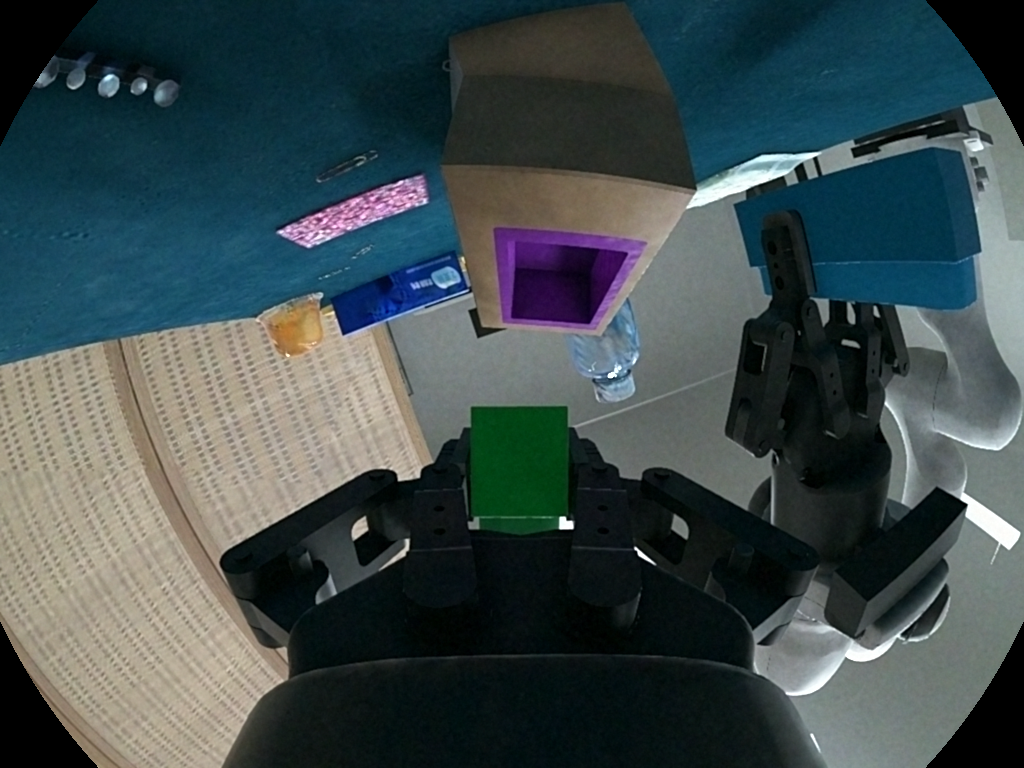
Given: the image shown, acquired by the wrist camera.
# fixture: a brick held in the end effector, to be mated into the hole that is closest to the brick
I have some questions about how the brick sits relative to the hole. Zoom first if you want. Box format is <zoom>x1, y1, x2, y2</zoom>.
<zoom>280, 190, 770, 680</zoom>
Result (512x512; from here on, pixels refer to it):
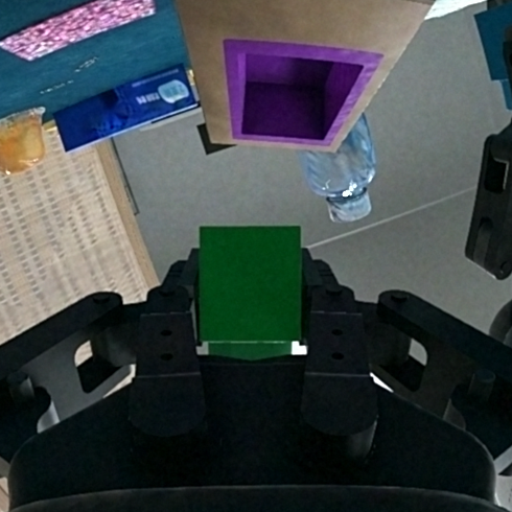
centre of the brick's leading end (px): [249, 227]
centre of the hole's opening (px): [290, 105]
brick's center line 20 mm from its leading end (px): [249, 280]
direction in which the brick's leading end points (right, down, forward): [0.00, -1.00, 0.08]
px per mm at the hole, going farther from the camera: 1.2
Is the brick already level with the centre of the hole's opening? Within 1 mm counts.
no
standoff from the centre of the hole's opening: 0.0415 m
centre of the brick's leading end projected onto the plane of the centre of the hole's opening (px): [257, 123]
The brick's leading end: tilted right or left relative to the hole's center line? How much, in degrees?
4.2° left
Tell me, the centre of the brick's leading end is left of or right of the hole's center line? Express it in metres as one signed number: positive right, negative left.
-0.0121
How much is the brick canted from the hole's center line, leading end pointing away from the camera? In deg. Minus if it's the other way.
-6.0
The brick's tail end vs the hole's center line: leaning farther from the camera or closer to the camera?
farther
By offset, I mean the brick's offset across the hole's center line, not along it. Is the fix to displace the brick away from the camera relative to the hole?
No
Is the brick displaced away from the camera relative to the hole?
Yes
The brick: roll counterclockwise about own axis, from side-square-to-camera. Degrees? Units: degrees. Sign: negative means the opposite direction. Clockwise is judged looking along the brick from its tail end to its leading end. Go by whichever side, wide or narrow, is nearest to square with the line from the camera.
-0.2
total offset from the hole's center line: 0.0226 m
